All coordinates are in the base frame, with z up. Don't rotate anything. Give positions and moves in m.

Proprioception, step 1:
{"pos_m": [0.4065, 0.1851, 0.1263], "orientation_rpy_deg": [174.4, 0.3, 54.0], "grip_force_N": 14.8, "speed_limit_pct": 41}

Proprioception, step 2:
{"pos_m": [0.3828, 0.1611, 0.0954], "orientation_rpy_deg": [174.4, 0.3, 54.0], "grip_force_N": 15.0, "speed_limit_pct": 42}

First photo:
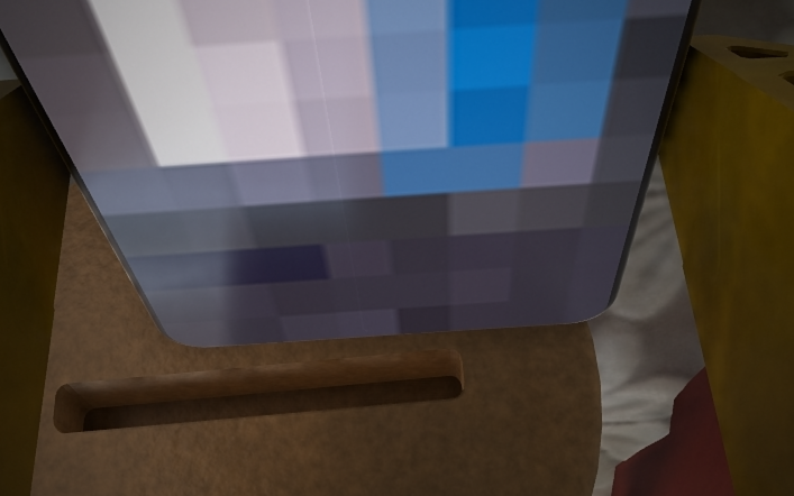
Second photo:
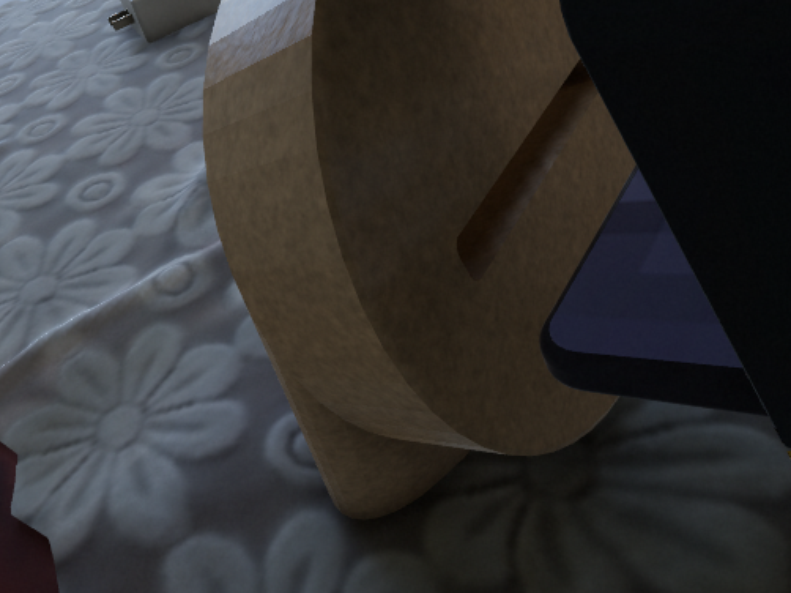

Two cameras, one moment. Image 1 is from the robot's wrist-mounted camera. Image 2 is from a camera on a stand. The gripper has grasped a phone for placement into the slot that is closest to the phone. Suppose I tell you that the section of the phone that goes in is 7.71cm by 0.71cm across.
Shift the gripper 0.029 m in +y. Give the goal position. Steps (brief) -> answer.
Now at [0.3828, 0.1611, 0.0954]
Move by [0.0000, 0.0290, 0.0000]
x: 0.3828 + 0.0000 = 0.3828
y: 0.1611 + 0.0290 = 0.1901
z: 0.0954 + 0.0000 = 0.0954
=> [0.3828, 0.1901, 0.0954]
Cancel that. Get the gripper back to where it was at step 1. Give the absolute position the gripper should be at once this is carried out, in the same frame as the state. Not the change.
[0.4065, 0.1851, 0.1263]
